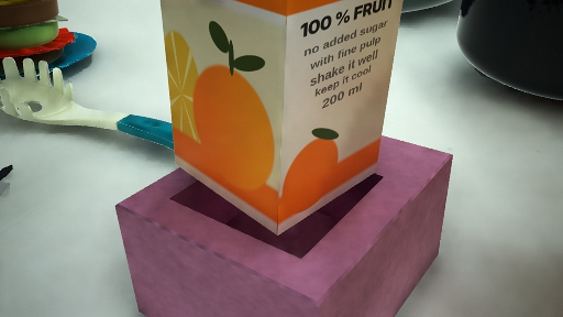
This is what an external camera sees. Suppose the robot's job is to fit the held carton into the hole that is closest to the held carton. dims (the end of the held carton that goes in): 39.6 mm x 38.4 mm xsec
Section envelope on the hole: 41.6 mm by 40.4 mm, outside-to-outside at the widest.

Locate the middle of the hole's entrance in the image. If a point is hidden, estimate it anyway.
(279, 187)
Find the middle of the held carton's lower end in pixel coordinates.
(276, 167)
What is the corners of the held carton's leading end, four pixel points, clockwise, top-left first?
(173, 164), (276, 119), (378, 171), (277, 235)
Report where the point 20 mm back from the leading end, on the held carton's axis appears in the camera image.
(278, 100)
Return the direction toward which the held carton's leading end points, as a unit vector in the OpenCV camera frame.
[-0.03, 0.84, 0.54]
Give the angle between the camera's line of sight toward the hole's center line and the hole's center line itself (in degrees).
57
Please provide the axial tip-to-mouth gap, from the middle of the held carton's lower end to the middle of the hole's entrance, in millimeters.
3
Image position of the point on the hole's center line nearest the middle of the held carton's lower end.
(278, 177)
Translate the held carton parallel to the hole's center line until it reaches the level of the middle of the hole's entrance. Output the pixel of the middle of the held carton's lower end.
(276, 177)
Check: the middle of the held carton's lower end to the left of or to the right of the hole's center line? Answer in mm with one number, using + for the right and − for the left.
-1
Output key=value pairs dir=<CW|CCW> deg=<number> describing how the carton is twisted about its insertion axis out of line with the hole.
dir=CW deg=9
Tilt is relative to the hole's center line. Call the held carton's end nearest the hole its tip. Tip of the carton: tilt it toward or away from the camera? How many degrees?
Toward, 3°
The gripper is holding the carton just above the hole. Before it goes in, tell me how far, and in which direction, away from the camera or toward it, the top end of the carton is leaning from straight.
3 degrees, toward the camera
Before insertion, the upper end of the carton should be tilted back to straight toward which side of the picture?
Left
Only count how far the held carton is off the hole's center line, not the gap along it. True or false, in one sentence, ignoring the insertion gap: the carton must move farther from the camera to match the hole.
False, it must not move farther from the camera.
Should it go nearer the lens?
Yes
